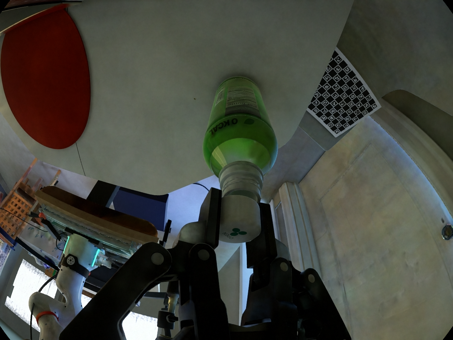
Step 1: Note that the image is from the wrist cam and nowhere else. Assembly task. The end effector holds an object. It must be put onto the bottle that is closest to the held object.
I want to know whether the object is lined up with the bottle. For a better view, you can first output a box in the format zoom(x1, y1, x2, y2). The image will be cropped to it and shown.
zoom(190, 150, 290, 250)
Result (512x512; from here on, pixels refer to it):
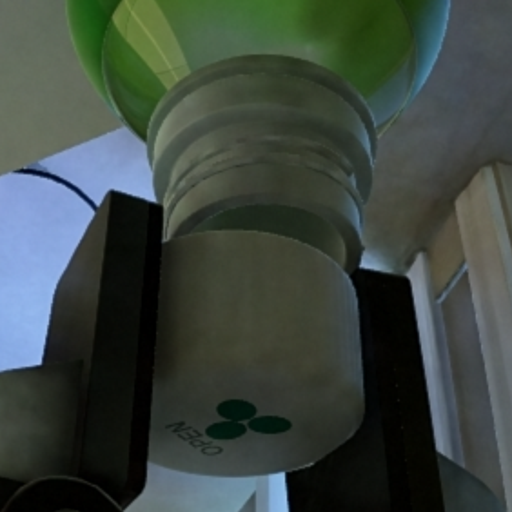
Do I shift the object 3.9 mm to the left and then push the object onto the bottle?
No. That move goes the wrong way. Tilt the object's back end 3 deg toward the viewer, pivoting on its leading end. Move the object 3.9 mm to the right. Then guide it straight on.
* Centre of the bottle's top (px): (264, 260)
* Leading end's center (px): (232, 301)
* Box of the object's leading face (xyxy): [109, 224, 356, 364]
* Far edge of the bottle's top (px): (263, 319)
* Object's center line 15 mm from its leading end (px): (231, 410)
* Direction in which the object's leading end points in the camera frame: [0.04, -0.69, 0.72]
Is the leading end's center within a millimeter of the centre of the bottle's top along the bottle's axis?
No
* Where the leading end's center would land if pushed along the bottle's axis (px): (233, 259)
